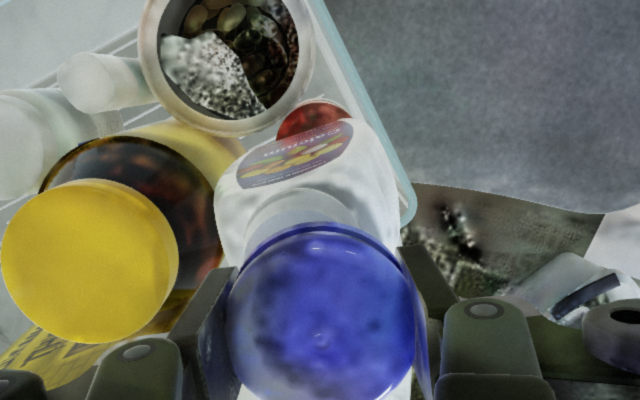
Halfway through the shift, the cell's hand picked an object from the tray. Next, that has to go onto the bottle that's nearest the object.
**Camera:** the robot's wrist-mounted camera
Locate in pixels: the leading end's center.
(321, 306)

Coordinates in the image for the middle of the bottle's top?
(301, 265)

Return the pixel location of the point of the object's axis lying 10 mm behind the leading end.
(321, 327)

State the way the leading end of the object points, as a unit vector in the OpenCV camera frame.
[0.00, -0.25, 0.97]

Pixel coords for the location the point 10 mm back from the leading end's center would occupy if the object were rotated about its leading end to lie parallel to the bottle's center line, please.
(321, 327)

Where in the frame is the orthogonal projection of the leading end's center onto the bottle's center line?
(298, 298)

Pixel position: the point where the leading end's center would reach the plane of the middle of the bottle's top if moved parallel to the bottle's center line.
(320, 272)

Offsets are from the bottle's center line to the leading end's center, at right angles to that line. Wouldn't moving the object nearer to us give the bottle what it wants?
Yes

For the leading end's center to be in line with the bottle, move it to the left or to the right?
Left

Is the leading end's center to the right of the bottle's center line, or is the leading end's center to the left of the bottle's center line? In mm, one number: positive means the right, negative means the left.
5.3

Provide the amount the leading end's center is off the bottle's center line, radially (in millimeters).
5.5
